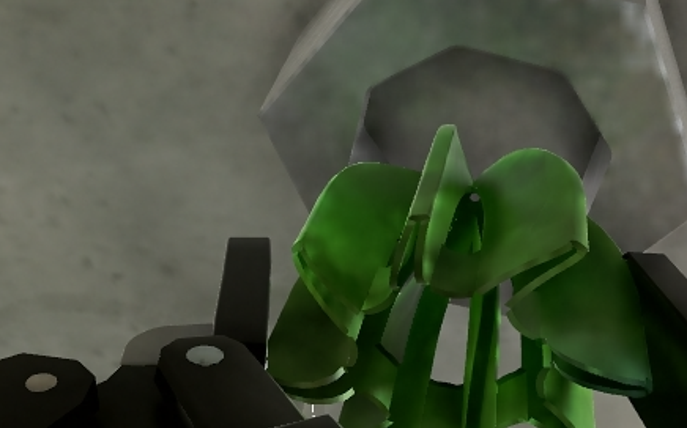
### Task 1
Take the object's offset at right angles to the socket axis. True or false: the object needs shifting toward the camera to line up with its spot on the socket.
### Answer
True

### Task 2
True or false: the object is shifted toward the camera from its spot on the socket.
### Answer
False

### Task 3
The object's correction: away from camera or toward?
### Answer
Toward the camera.

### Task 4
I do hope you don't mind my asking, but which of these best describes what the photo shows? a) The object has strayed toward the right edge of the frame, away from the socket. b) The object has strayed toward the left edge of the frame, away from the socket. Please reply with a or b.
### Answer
a

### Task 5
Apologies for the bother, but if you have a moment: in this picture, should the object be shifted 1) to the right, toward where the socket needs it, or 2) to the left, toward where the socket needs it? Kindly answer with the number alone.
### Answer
2

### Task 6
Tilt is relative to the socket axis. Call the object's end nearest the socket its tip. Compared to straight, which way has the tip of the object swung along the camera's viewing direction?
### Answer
Away from the camera
